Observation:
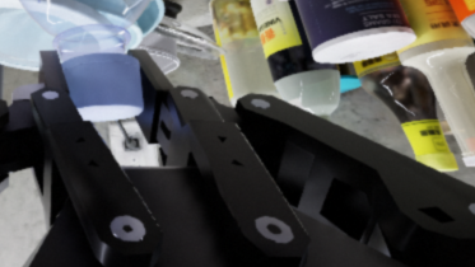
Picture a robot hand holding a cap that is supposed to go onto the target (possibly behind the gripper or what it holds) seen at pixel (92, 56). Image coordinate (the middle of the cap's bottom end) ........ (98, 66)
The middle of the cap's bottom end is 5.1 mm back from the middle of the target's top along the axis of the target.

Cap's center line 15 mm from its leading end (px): (101, 104)
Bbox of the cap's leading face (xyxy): [58, 52, 139, 77]
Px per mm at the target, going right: 2.6
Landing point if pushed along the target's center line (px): (96, 53)
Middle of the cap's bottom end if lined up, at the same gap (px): (93, 68)
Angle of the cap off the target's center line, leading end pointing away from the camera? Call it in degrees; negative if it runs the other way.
-1
